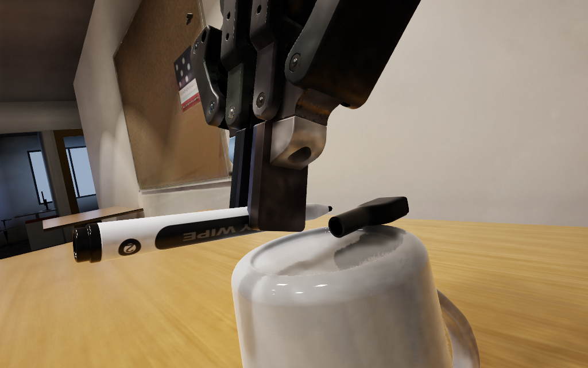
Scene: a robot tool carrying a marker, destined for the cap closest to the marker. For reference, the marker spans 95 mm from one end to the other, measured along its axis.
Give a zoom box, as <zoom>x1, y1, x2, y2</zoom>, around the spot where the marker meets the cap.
<zoom>270, 170, 370, 270</zoom>
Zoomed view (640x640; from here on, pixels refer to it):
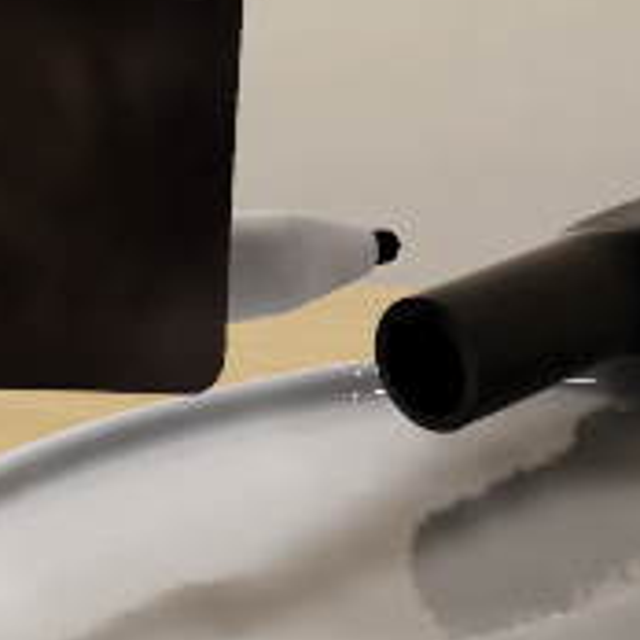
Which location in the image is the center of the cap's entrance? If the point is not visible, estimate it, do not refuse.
(424, 366)
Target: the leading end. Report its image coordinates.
(401, 243)
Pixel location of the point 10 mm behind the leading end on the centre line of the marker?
(295, 258)
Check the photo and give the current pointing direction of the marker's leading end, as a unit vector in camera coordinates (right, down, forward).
[0.78, -0.05, 0.63]
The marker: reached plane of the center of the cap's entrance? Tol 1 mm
yes
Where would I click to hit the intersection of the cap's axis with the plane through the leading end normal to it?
(424, 366)
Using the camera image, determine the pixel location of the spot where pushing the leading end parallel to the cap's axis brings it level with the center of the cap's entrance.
(401, 243)
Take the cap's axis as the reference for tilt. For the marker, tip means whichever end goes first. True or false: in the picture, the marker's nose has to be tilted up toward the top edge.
True
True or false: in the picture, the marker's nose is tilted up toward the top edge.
False
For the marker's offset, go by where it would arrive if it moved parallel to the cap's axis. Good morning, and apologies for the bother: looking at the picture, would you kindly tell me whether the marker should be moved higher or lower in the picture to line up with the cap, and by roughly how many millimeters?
Lower, by 8.4 mm
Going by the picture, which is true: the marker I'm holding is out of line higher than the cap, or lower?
higher
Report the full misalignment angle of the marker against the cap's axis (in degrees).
8
